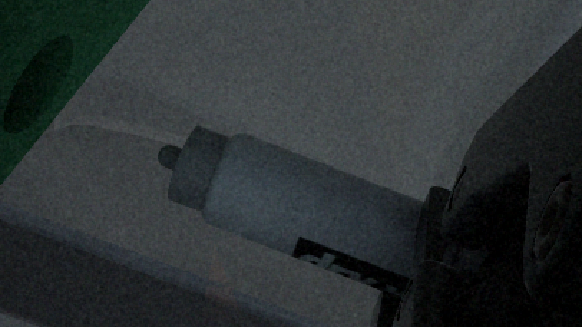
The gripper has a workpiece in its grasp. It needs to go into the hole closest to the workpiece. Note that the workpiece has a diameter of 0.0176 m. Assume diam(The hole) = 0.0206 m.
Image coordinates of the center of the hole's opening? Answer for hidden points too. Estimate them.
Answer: [40, 85]
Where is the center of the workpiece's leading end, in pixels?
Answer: [158, 152]
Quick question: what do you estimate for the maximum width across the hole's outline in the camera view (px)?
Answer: 113
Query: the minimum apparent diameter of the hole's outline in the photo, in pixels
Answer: 40
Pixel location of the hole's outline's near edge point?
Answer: [21, 74]
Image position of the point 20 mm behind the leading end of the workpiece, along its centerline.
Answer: [262, 192]
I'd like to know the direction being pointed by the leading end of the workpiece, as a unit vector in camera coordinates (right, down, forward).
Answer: [-0.93, -0.36, -0.01]
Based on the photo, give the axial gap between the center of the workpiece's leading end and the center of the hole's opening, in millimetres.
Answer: 25.7
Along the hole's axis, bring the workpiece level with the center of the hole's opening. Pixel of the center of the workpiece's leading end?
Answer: [33, 82]
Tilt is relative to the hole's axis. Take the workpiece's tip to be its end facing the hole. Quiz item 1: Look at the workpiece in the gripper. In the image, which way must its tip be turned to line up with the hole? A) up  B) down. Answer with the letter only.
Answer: A
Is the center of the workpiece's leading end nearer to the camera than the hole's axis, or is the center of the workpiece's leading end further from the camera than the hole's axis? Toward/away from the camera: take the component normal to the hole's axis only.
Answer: Nearer
